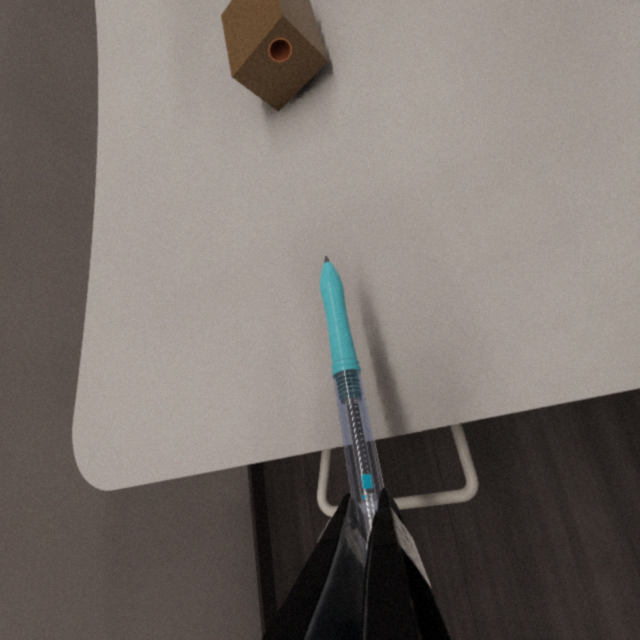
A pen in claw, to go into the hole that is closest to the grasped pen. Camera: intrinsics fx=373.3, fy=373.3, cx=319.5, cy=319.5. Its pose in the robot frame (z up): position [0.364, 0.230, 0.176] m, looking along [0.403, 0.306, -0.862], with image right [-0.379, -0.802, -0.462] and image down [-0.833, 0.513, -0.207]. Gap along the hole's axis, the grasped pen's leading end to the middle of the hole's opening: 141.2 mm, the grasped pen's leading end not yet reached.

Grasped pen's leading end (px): [325, 255]
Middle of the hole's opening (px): [280, 50]
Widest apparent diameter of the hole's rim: 21 px
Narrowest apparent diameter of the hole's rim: 20 px
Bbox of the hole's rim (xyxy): [269, 39, 290, 60]
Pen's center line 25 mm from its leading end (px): [334, 304]
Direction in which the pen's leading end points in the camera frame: [-0.13, -0.86, 0.49]
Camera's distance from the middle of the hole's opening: 26.7 cm
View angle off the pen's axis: 51°
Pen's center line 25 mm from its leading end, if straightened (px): [338, 308]
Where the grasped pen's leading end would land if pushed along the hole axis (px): [273, 34]

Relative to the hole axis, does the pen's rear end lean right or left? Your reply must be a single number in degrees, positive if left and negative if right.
3

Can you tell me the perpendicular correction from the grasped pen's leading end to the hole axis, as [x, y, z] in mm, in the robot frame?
[0.4, 1.7, -9.0]

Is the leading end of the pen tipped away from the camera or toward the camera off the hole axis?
Away

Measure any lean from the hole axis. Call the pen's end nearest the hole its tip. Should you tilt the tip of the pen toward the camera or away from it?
toward

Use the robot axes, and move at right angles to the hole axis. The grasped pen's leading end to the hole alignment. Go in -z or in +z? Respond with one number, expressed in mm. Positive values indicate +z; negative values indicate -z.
-9

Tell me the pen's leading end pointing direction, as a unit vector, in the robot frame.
[0.96, -0.19, -0.19]

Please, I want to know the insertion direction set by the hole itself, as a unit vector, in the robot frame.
[0.98, -0.21, 0.00]

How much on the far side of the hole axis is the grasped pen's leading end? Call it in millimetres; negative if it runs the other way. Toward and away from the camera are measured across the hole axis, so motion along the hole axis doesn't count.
-9

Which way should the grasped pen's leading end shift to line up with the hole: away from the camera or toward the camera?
Away

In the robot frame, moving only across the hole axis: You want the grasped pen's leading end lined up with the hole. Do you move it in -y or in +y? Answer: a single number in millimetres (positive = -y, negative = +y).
-2
